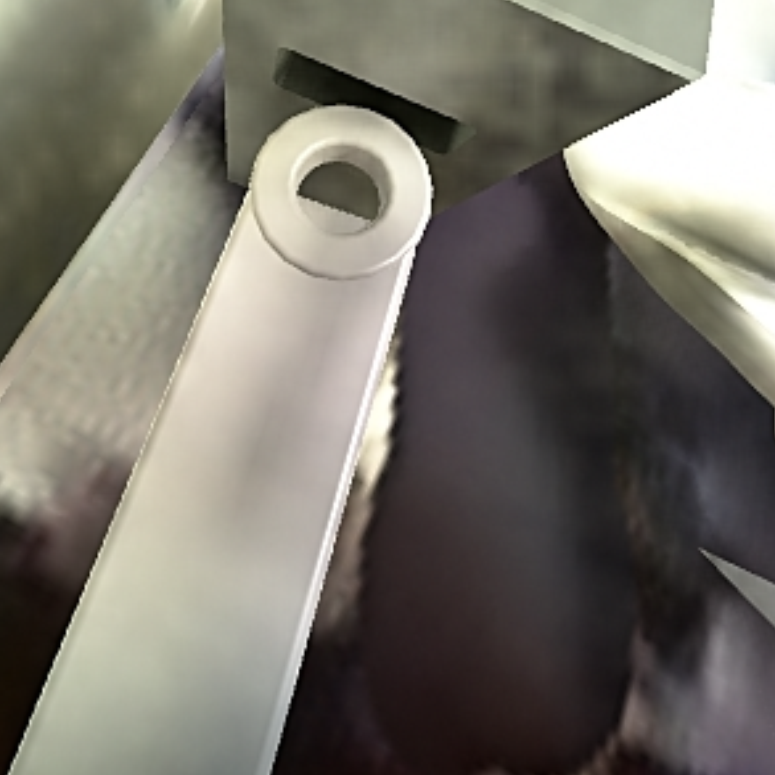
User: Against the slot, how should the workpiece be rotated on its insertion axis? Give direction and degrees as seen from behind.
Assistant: Clockwise 8°
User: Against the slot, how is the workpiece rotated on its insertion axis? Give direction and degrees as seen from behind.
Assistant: Anticlockwise 8°
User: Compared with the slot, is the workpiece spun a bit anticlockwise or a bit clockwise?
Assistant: anticlockwise
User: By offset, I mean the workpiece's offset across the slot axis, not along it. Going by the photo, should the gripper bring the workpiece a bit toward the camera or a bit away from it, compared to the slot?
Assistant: A bit toward the camera, 2.2 mm.
